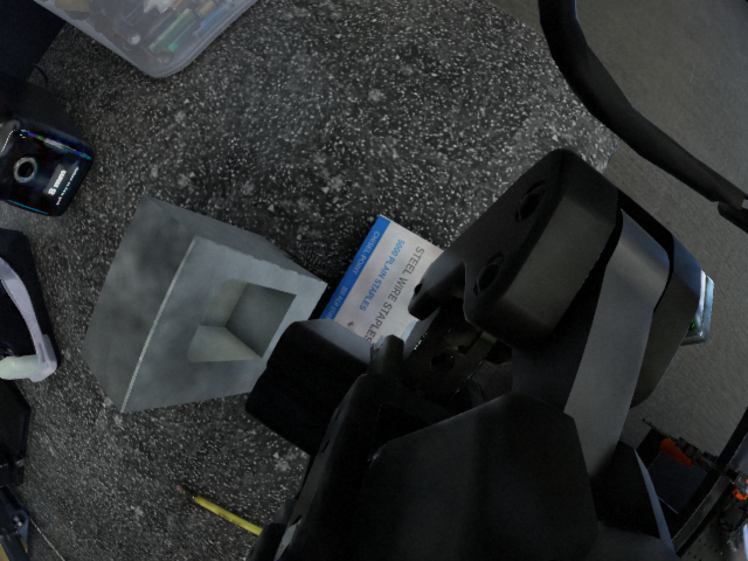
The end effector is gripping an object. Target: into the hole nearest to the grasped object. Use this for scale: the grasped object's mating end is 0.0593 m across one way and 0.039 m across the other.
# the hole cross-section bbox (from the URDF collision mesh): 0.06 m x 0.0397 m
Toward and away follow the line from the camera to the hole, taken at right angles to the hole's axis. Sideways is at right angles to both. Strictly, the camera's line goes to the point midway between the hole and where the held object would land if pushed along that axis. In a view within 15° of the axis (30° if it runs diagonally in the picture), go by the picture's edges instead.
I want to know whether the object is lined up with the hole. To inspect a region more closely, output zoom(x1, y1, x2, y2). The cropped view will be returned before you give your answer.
zoom(30, 100, 360, 430)
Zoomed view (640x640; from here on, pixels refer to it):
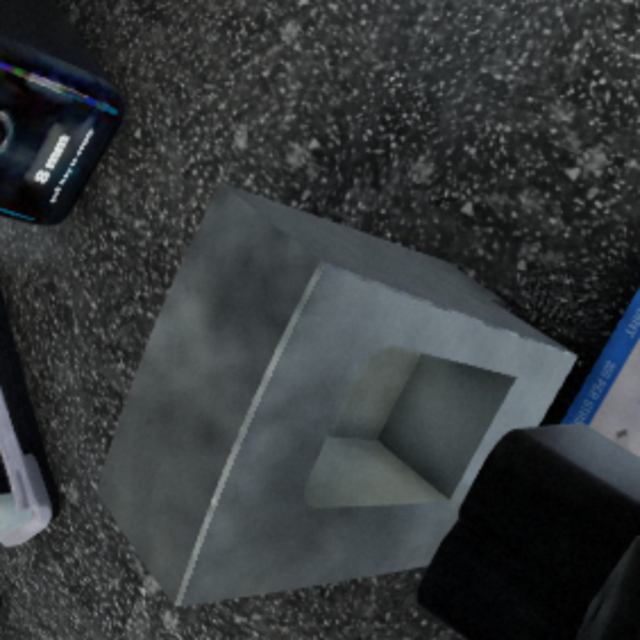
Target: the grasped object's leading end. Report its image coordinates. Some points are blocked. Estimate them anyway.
(502, 501)
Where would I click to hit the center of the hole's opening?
(417, 435)
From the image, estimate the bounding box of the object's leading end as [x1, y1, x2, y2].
[399, 420, 579, 610]
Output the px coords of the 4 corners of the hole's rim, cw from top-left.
(374, 340), (517, 377), (449, 501), (293, 509)
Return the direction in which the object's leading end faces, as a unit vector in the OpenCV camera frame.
[-0.86, -0.50, 0.14]
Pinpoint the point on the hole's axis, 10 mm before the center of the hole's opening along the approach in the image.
(446, 459)
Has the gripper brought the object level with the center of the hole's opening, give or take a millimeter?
No
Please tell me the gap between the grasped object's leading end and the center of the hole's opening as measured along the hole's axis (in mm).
29
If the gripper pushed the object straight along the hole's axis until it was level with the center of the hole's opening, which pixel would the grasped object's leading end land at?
(407, 427)
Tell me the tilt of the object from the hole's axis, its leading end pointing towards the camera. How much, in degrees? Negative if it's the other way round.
+9.8
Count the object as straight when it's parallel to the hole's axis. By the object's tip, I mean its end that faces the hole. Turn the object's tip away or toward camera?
away
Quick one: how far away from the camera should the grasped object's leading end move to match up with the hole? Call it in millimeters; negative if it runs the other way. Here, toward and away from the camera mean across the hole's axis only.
+6
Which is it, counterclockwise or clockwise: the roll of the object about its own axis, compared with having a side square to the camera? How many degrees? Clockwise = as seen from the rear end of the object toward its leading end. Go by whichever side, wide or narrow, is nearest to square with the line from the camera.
16.5° counterclockwise
